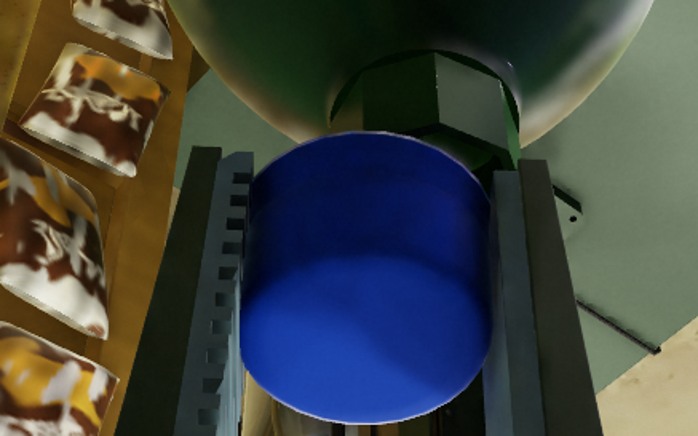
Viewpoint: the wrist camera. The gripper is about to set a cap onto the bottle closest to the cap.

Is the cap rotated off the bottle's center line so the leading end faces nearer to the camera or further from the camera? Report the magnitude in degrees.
Nearer, 1 deg

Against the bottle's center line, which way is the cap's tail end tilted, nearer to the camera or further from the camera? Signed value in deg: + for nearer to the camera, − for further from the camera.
-1

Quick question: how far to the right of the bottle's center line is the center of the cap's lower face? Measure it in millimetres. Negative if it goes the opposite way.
-7.9

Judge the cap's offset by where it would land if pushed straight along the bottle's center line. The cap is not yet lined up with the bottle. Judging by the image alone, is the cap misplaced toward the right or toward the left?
Toward the left

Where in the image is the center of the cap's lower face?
(365,231)

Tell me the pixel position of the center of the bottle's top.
(428,203)

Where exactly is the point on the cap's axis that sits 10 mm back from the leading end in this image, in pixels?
(364,289)

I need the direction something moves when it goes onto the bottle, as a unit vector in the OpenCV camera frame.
[-0.03, -0.54, 0.84]

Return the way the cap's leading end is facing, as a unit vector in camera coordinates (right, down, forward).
[-0.01, -0.56, 0.83]

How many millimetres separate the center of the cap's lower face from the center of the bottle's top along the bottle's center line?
5.9 mm

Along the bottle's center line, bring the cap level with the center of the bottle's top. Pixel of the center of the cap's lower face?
(365,199)

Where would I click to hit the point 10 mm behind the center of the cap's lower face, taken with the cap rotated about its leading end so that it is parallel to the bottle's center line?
(366,288)
